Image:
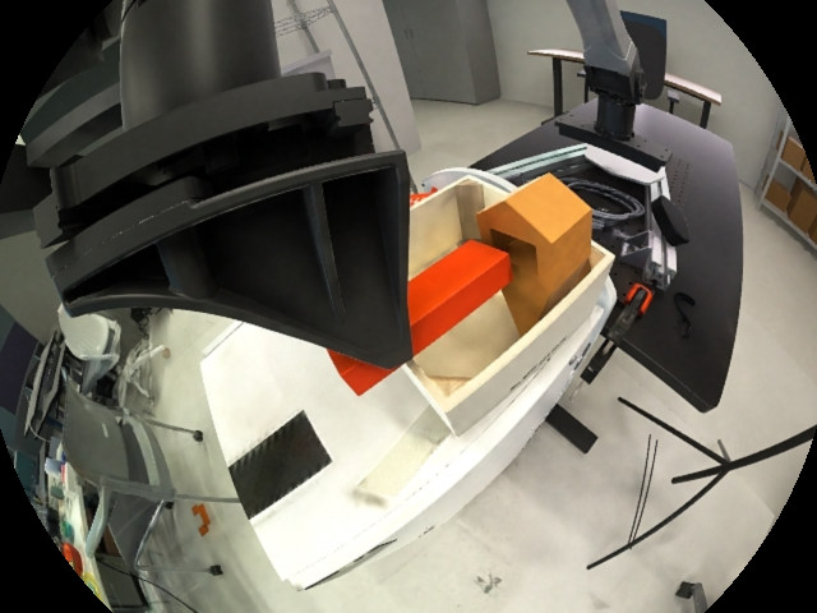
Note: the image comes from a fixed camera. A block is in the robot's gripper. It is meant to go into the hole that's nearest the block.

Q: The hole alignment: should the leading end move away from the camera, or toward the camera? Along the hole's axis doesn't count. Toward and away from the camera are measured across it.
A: toward

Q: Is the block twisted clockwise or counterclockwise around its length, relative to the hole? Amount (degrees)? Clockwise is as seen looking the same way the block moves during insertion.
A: counterclockwise, 4°

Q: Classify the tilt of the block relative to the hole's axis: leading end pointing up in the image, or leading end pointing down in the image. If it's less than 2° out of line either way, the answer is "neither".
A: neither

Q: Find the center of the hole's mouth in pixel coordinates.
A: (513, 251)

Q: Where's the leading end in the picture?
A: (492, 258)

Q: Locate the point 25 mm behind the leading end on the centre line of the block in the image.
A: (455, 285)

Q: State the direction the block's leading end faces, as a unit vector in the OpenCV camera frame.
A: [0.80, -0.56, 0.21]

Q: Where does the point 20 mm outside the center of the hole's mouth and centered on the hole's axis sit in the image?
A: (484, 273)

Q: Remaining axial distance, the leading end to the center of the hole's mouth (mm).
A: 6.0 mm

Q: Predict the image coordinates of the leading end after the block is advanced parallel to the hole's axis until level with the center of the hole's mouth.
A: (500, 252)
